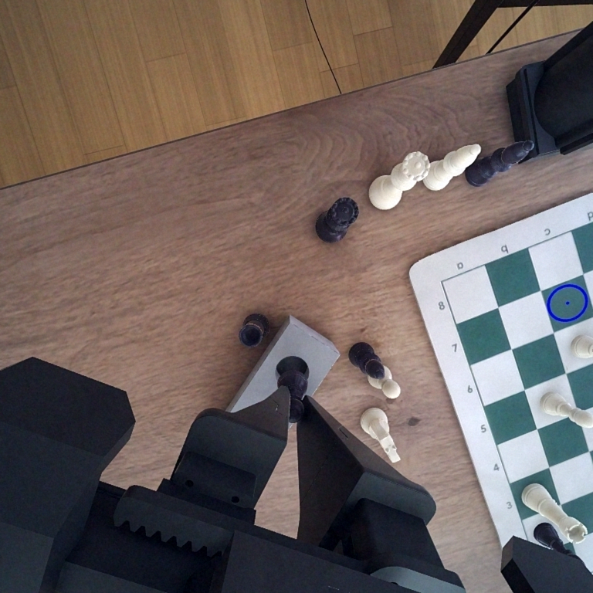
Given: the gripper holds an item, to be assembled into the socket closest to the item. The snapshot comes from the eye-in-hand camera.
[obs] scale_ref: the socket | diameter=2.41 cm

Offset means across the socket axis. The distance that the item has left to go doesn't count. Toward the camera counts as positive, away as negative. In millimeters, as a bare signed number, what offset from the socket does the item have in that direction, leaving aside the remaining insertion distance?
-1.8

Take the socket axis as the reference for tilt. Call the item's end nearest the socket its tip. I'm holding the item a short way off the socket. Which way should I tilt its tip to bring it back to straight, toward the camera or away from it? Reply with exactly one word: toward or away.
away

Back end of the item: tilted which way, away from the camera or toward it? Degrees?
Away from the camera, 9.2°

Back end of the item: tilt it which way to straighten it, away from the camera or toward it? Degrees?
Toward the camera, 9.2°
